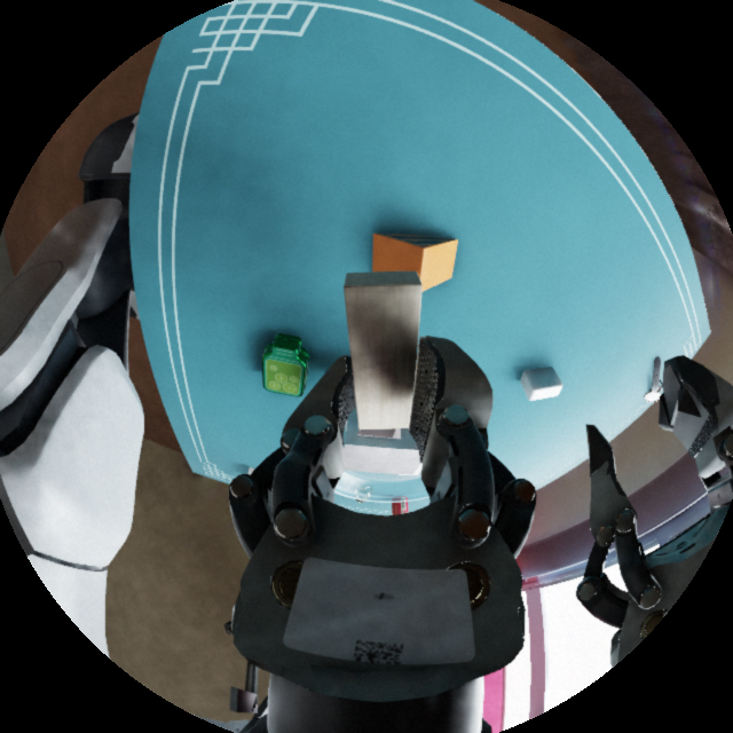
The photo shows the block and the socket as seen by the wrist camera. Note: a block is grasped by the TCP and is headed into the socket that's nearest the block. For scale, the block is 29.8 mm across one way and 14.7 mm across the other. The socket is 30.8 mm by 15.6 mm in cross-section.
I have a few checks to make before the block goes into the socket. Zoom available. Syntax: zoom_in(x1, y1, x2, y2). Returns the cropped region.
zoom_in(290, 210, 550, 470)
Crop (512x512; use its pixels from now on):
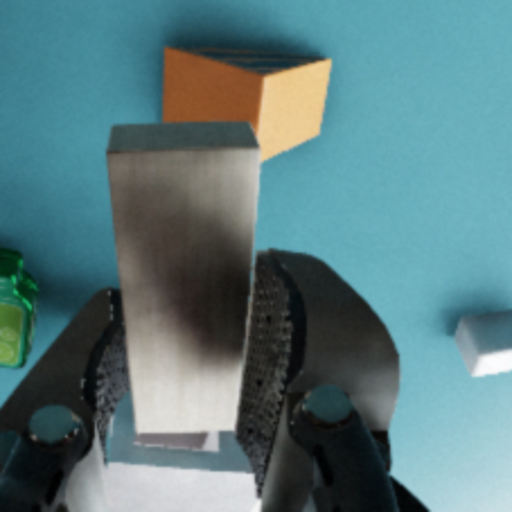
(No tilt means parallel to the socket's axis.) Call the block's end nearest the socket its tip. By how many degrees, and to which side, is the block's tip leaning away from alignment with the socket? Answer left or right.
11.7 degrees, right
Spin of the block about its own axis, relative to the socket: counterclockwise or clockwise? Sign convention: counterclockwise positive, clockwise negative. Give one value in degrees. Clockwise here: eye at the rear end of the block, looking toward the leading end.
0.8
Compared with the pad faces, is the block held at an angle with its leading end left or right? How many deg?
0.0°
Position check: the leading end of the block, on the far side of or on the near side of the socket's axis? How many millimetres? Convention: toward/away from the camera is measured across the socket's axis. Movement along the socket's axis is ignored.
near side, 11.3 mm
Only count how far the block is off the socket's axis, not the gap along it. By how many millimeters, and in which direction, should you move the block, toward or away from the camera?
11.3 mm away from the camera
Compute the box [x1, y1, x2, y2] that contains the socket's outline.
[133, 408, 219, 451]
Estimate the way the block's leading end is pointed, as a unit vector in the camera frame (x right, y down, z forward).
[0.05, 0.75, 0.66]
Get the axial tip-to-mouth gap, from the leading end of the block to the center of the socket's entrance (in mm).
25.9 mm
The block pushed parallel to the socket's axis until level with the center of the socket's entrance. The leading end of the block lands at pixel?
[169, 455]
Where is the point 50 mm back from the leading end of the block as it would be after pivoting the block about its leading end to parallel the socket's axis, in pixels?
[225, 296]
